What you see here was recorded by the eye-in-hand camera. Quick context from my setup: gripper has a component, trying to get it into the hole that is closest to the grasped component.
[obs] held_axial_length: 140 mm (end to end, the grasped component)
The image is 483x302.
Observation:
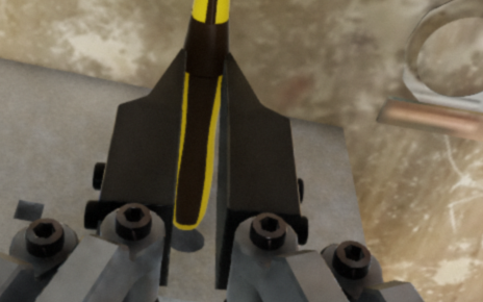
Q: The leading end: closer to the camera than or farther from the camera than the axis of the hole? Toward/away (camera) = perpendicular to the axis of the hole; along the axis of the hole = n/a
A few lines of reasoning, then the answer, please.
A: Leading end at (185, 226), hole at (184, 238)
Gap along the axis ≈ 1.3 mm
Pushed straight in, it lands at (184, 229)
Its miss has a component of 8.5 px farther from the camera
Scale that way ≈ 2.52 px/mm
Offset = 8.5 / 2.52 = 3.4 mm
Answer: farther

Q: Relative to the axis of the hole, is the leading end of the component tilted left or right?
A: right

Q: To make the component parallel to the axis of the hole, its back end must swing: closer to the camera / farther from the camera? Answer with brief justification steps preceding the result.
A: If it were straight, the component would be seen about 44° from end-on
It's seen about 36° from end-on
Its back end leans 44 - 36 = 8° closer to the camera, so its leading end points farther from the camera
Answer: farther
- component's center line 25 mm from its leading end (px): (191, 172)
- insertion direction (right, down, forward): [-0.25, 0.79, 0.56]
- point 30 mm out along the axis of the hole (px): (208, 163)
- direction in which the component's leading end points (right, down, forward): [-0.11, 0.73, 0.68]
